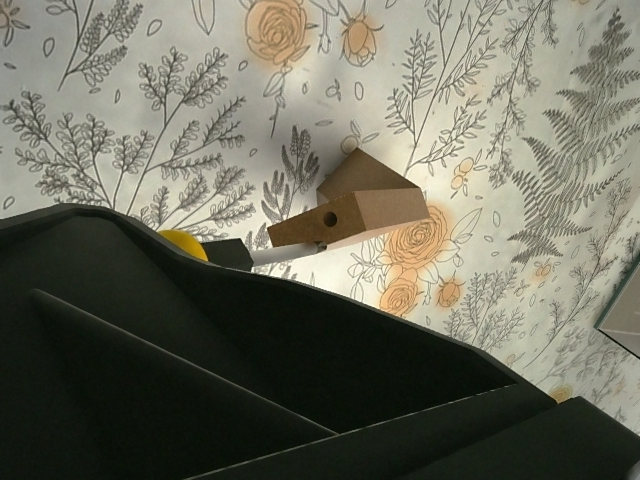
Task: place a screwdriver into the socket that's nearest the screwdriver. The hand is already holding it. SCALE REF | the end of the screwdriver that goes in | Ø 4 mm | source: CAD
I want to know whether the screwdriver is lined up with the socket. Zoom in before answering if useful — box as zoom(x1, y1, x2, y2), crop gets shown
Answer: zoom(250, 190, 350, 290)
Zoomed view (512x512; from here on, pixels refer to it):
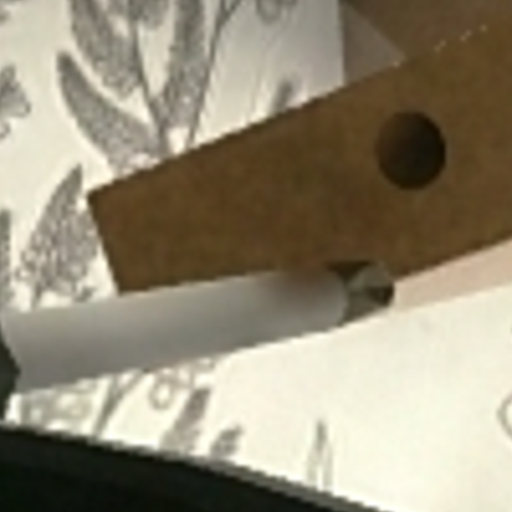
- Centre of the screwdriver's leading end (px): (389, 285)
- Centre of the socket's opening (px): (410, 150)
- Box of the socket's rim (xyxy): [375, 110, 445, 190]
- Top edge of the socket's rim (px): (402, 110)
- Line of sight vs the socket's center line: 29°
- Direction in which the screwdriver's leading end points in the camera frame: [0.49, -0.08, 0.87]
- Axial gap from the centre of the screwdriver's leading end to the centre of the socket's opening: 3.2 mm
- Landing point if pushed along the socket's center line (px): (414, 279)
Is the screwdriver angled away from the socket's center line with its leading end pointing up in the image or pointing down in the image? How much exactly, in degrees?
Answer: Down, 1°
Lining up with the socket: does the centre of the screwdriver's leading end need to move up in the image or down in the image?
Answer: Up
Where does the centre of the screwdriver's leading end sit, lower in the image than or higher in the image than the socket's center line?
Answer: Lower
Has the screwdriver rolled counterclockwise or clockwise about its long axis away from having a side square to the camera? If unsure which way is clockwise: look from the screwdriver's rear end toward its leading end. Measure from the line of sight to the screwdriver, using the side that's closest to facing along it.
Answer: Counterclockwise
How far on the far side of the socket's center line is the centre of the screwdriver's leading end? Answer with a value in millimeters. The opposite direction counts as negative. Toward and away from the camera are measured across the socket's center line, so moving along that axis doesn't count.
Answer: 1.4
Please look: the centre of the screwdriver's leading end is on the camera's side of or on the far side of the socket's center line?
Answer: Far side
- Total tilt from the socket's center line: 2°
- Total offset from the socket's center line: 8.1 mm
